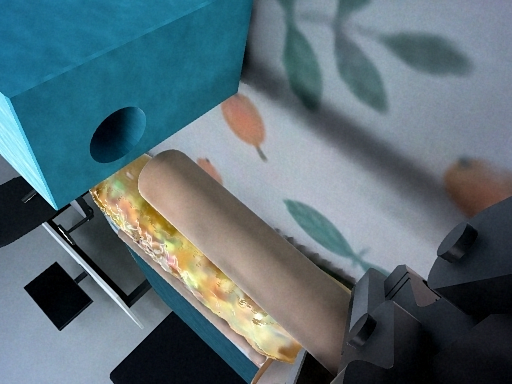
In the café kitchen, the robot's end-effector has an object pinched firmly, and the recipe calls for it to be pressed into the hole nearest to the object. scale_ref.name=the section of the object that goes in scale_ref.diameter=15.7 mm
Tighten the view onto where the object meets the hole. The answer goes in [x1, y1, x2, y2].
[10, 70, 320, 380]
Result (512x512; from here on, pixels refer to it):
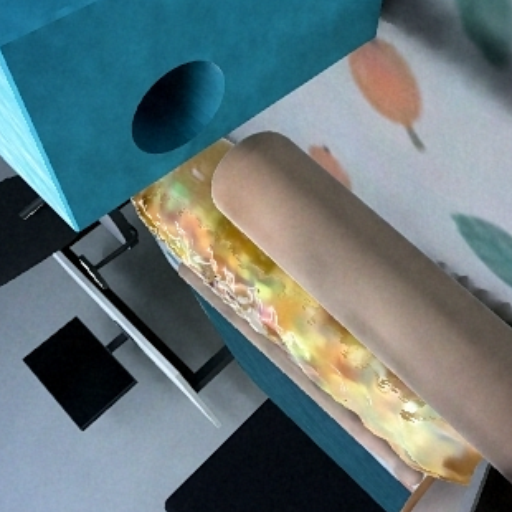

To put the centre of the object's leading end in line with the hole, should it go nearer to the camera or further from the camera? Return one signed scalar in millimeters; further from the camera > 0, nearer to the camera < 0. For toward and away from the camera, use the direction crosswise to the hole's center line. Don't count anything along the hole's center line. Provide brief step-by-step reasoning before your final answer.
Leading end at [237, 158], hole at [180, 108]
Gap along the axis ≈ 9.0 mm
Pushed straight in, it lands at [199, 125]
Its miss has a component of 26.1 px further from the camera
Scale that way ≈ 3.58 px/mm
Offset = 26.1 / 3.58 = 7.3 mm
Answer: -7.3

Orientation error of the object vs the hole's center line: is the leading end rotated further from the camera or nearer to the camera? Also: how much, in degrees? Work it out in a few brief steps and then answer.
If it were straight, the object would be seen about 62° from end-on
It's seen about 60° from end-on
Its tail end leans 62 - 60 = 2° nearer to the camera, so its leading end points further from the camera
Answer: Further, 2°
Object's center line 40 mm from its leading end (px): [421, 322]
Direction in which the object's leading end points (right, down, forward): [-0.74, -0.61, 0.29]
